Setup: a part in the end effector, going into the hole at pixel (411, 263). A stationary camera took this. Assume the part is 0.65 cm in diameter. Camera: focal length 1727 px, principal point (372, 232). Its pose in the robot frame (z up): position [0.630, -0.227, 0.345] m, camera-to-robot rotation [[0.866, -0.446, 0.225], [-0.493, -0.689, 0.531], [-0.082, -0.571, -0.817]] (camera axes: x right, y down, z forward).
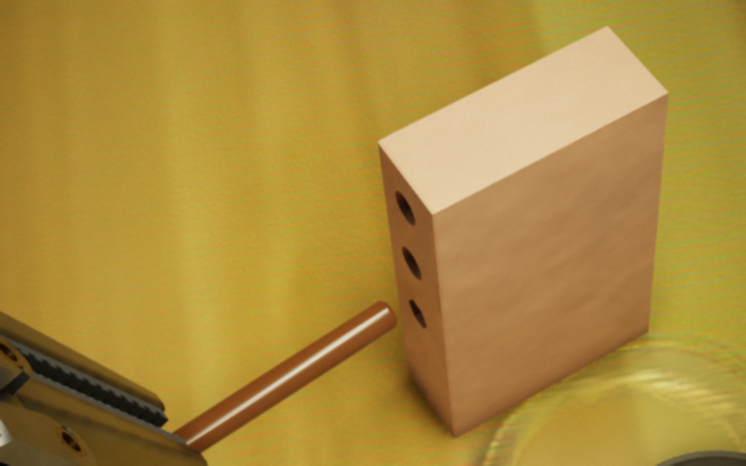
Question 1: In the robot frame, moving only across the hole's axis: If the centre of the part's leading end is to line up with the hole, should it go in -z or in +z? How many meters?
+z, 0.004 m
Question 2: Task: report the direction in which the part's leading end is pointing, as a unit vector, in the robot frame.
[0.99, 0.10, -0.01]
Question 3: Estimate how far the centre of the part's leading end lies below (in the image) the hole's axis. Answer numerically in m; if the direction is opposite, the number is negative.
+0.007
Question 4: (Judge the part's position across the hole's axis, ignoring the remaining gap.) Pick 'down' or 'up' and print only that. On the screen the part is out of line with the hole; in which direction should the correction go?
up
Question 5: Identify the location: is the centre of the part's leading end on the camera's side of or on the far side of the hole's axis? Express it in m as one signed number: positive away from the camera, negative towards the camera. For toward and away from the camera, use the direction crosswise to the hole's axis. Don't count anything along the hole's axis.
+0.001
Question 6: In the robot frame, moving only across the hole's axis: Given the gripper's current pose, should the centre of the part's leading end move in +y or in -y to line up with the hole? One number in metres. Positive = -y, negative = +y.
-0.005
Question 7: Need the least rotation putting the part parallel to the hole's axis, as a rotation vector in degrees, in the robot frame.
[0, -1, -6]
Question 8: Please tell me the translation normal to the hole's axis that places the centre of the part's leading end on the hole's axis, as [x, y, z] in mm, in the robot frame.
[0.0, 5.0, 4.5]
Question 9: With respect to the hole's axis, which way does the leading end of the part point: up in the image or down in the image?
Up
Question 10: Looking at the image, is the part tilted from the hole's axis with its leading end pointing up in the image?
Yes
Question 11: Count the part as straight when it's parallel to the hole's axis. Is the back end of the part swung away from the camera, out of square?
No
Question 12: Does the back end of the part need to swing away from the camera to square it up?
Yes
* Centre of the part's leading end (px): (390, 312)
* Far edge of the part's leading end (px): (386, 314)
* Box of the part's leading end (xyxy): [380, 298, 399, 326]
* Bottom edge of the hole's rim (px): (420, 280)
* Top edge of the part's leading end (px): (381, 298)
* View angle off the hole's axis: 76°
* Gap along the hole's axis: 0.008 m
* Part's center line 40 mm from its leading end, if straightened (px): (213, 405)
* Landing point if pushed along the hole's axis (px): (425, 293)
